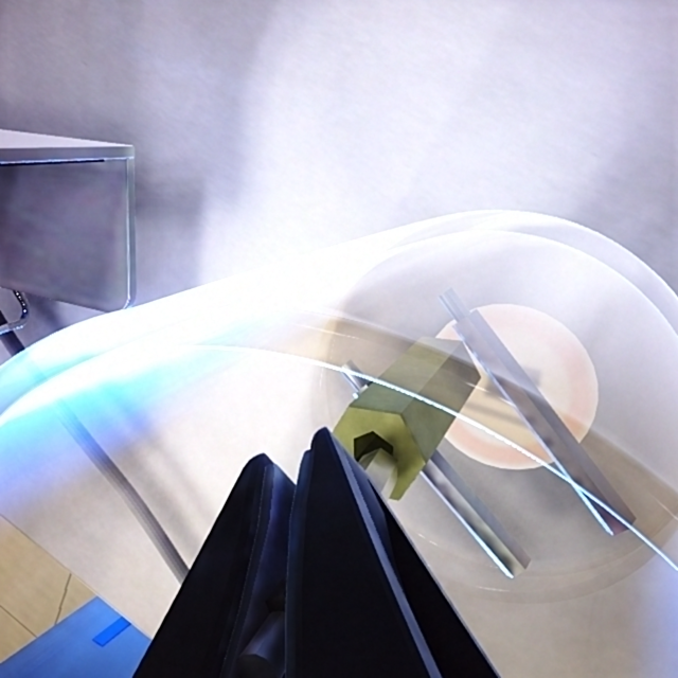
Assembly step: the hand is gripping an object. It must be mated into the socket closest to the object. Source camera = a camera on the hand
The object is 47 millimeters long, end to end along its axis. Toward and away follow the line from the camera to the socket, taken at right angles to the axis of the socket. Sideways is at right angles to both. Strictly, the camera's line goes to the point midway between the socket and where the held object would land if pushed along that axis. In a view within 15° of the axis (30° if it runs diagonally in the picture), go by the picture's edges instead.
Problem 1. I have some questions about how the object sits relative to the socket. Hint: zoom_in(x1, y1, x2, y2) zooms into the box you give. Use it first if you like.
zoom_in(320, 400, 430, 510)
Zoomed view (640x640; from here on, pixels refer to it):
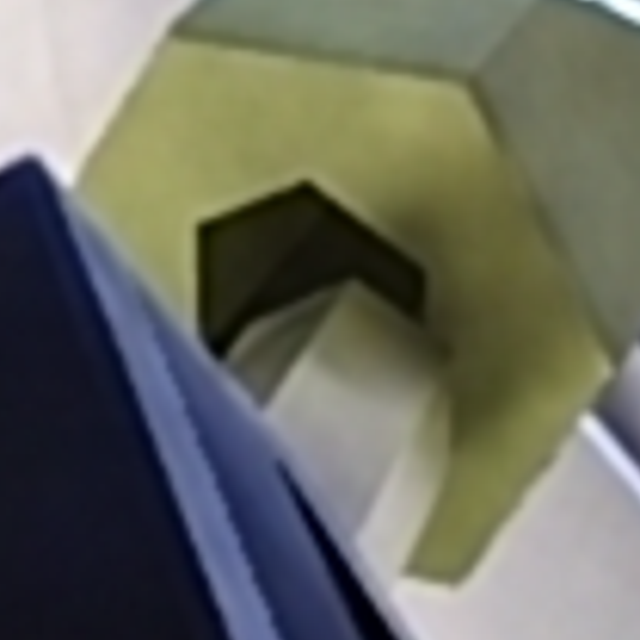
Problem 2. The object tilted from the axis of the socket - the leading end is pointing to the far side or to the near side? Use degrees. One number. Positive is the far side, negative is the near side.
15
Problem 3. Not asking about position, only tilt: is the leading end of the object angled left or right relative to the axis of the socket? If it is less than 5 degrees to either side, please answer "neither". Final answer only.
neither
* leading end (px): [349, 396]
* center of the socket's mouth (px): [310, 314]
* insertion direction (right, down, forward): [0.40, -0.27, 0.88]
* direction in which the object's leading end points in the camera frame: [0.23, -0.09, 0.97]
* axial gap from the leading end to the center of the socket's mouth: 1.2 mm
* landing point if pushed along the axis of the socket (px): [367, 372]
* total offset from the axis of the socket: 1.9 mm
